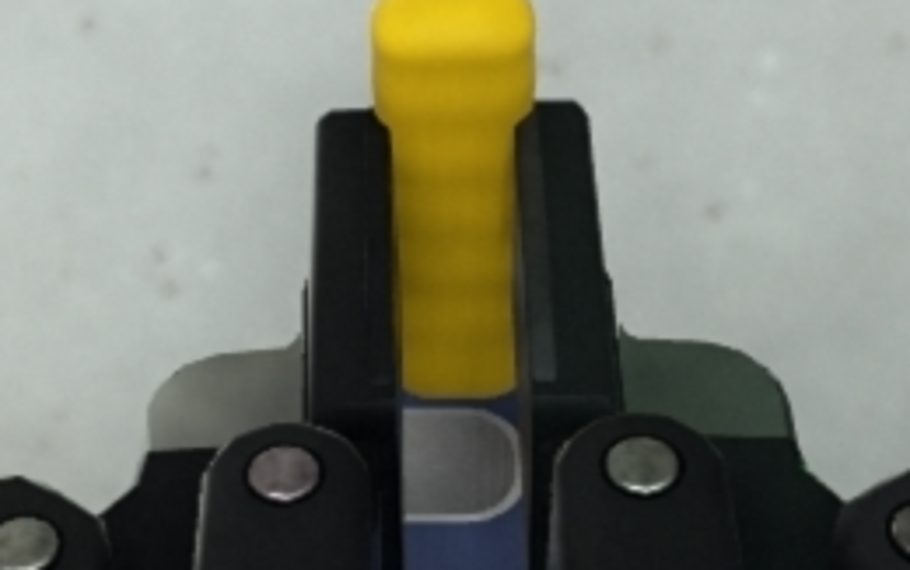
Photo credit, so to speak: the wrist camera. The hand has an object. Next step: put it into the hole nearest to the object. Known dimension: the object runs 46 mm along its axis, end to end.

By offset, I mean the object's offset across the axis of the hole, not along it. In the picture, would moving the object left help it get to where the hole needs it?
Yes
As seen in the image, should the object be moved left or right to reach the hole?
Left
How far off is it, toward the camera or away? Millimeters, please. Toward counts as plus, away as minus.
-2.2 mm
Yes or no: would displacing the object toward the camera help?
Yes
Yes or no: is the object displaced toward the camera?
No
